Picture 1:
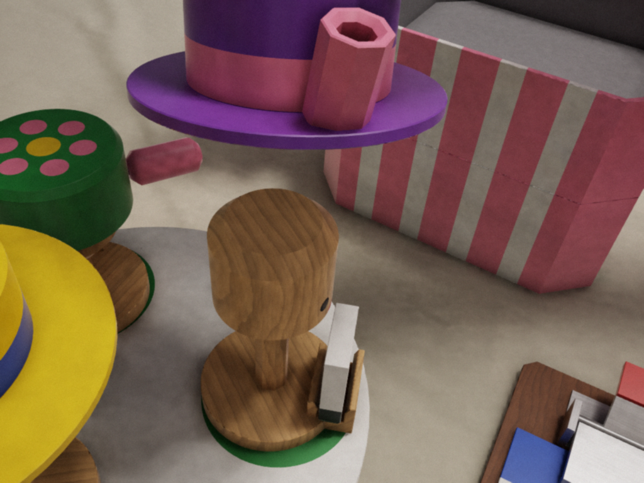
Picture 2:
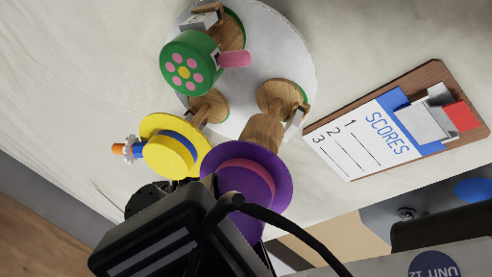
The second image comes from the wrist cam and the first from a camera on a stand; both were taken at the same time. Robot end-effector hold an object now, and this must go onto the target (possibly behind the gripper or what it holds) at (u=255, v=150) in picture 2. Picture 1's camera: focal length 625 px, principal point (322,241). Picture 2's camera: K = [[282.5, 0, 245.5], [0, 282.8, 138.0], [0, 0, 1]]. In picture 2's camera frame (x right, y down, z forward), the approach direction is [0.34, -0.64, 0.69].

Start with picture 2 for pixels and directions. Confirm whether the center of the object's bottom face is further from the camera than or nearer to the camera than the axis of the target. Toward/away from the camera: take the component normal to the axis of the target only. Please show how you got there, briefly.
Picture 2: leading end at (245,182), target at (255,150)
Picture 1: leading end at (289,92), target at (273,219)
Let g be the gap along the axis, d the offset away from picture 2's camera, and s the offset to the right in picture 2
s ≈ 3.2 mm
In picture 2 it looks 26.5 mm out along the axis: 0.74 g + 0.67 d - 0.01 s = 26.5
In picture 1 it looks 31.1 mm out along the axis: 0.74 g - 0.67 d - 0.05 s = 31.1
Solving: g = 39.0 mm, d = -3.5 mm
So: nearer

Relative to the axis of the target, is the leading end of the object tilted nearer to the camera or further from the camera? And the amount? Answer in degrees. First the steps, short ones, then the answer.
Leading end at (245,182)
30 mm back along its center line: (233,207)
If it were straight, that would be at (231,214)
The difference has a component of 5.4 px nearer to the camera
At about 0.72 px/mm, that's 5.4 / 0.72 = 7.5 mm
Its rear end leans asin(7.5 / 30) = 14° that way, so its leading end points further from the camera
So: 14° further
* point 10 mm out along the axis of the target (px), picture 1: (273,192)
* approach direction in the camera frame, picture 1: [-0.06, 0.72, 0.69]
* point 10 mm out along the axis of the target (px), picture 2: (252,158)
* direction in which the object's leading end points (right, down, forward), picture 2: [0.27, -0.46, 0.85]
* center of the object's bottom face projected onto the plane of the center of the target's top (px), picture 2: (260,149)
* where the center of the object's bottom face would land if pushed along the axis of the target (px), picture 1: (285,212)
